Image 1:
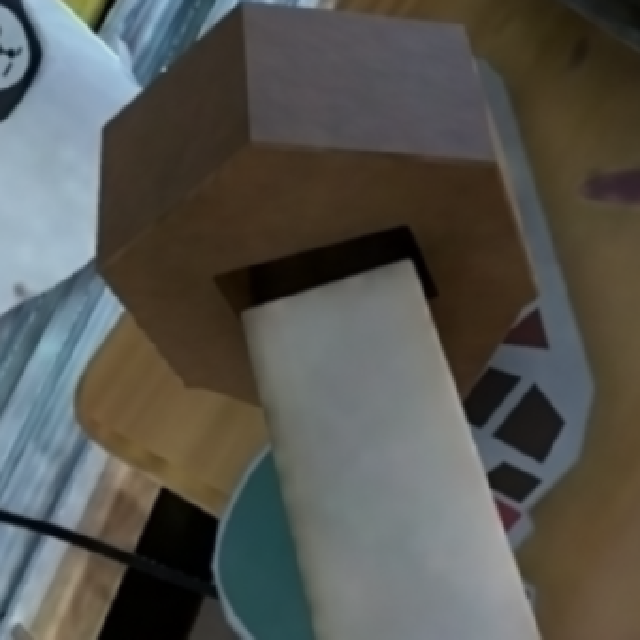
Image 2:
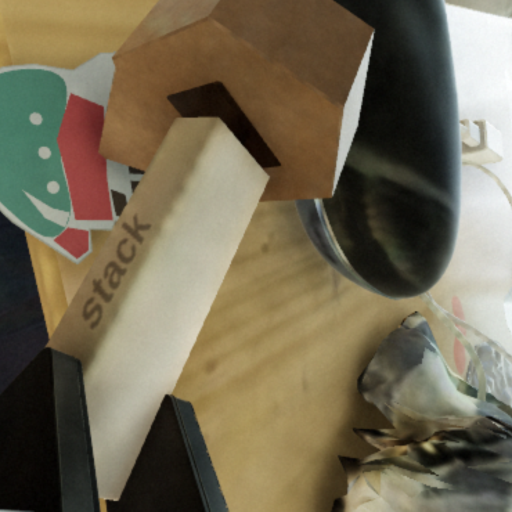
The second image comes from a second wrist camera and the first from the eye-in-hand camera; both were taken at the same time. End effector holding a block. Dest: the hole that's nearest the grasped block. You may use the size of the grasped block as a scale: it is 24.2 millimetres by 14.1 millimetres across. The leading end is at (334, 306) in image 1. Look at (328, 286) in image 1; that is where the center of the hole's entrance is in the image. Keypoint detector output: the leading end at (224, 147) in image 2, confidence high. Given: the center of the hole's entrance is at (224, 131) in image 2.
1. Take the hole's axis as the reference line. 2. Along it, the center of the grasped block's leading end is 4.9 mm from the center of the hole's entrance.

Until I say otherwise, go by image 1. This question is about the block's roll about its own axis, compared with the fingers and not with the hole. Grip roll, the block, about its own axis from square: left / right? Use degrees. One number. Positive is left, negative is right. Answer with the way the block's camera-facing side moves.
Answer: -9

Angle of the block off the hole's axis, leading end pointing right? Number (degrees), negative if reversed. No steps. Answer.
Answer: -8

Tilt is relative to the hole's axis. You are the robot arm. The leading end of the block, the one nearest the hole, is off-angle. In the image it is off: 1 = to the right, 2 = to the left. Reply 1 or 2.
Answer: 2

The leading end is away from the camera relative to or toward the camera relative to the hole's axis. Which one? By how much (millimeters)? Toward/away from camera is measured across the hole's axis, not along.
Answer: toward, 2.1 mm

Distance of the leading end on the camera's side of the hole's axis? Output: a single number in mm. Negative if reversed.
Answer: 2.1

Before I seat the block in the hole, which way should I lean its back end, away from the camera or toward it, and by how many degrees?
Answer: Toward the camera, by 5 degrees.

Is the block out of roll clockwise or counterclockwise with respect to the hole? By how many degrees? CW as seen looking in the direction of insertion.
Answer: clockwise, 6°

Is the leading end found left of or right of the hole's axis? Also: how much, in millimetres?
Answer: right, 0.5 mm
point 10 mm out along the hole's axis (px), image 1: (334, 346)
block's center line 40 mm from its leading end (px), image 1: (415, 592)
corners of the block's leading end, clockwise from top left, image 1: (238, 310), (410, 255), (422, 303), (261, 355)
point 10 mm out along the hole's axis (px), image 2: (208, 161)
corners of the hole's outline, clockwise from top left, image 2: (165, 96), (220, 80), (282, 166), (228, 172)
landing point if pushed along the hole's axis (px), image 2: (232, 133)
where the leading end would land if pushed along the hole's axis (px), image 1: (330, 277)
